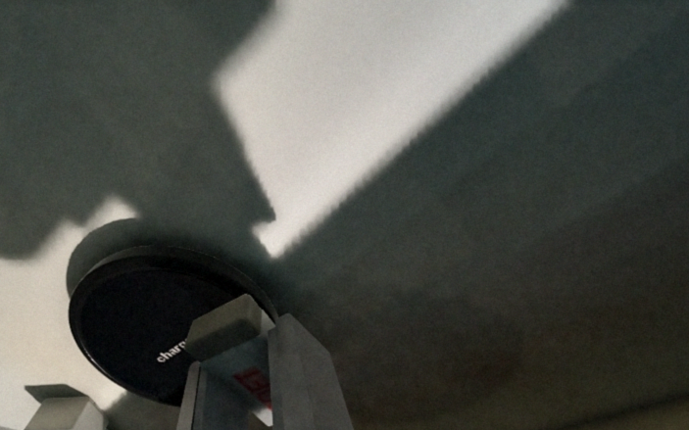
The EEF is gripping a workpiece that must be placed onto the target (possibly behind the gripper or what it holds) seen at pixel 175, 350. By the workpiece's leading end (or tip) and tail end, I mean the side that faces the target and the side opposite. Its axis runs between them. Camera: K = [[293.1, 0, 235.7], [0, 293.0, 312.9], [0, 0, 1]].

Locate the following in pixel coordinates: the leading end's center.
(258, 351)
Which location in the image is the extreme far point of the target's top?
(168, 406)
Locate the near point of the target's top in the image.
(185, 259)
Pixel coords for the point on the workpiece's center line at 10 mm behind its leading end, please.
(257, 377)
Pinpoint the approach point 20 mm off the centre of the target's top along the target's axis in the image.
(160, 391)
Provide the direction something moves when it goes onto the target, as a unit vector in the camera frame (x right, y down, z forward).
[0.11, -0.64, 0.76]
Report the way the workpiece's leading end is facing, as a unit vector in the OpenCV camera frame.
[0.10, -0.59, 0.80]
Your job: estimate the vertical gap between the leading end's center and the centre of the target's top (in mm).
19.7 mm
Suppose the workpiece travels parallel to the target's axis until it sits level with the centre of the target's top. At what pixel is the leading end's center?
(261, 310)
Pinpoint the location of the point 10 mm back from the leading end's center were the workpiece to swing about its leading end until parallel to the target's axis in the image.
(256, 378)
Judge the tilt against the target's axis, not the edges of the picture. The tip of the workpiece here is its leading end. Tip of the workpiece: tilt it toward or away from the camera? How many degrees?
Toward, 3.5°
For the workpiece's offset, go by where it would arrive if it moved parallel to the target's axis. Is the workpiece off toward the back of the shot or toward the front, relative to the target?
Toward the front
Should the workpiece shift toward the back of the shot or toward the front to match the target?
Toward the back
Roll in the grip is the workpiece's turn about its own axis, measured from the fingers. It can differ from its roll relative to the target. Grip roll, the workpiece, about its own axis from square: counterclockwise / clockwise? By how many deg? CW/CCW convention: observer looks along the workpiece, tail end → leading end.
clockwise, 2.9 degrees
